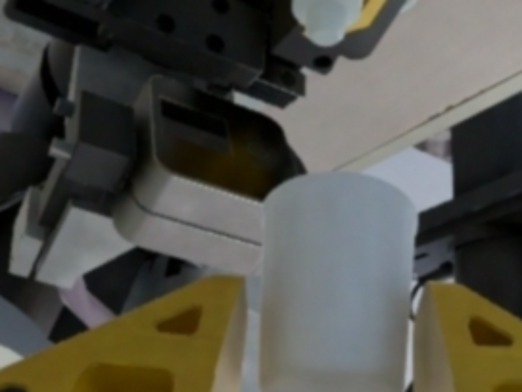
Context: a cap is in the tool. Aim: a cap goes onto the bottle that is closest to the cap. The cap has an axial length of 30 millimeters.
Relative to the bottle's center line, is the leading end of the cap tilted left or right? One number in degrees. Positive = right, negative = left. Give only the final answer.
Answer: 0.9

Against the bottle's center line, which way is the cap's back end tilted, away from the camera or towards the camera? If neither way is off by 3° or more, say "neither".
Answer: Towards

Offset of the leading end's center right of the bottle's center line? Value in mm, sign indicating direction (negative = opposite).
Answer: 3.7

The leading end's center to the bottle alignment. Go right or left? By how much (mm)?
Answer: Left, 3.7 mm
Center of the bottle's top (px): (324, 38)
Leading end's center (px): (339, 216)
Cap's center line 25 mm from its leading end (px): (332, 363)
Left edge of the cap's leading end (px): (261, 212)
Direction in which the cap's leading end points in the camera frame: [0.04, -0.75, 0.66]
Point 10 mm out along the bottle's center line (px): (322, 85)
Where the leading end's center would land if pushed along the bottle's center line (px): (345, 40)
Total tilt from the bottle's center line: 11.6°
